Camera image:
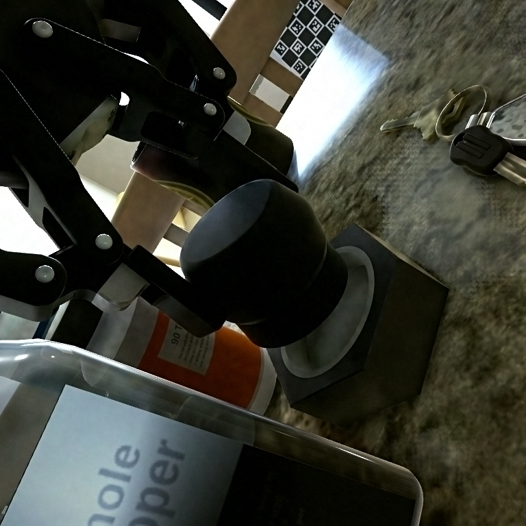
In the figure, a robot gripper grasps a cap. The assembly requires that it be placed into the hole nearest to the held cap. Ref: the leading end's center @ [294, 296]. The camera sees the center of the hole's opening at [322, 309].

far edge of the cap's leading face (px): [267, 280]
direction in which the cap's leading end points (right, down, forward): [0.60, 0.65, 0.46]
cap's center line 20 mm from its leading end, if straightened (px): [251, 275]
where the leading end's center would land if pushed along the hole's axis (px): [318, 308]

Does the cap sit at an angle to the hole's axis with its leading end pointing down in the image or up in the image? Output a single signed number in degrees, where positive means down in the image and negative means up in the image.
17.1

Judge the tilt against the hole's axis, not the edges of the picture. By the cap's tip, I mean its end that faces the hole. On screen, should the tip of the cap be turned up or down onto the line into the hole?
up

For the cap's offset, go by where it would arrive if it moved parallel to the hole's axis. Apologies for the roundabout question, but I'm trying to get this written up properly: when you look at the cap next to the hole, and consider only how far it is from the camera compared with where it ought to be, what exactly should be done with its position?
Move it closer to the camera

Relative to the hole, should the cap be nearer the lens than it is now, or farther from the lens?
Nearer

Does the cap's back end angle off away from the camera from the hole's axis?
no

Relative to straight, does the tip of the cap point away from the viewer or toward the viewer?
away
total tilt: 18.3°
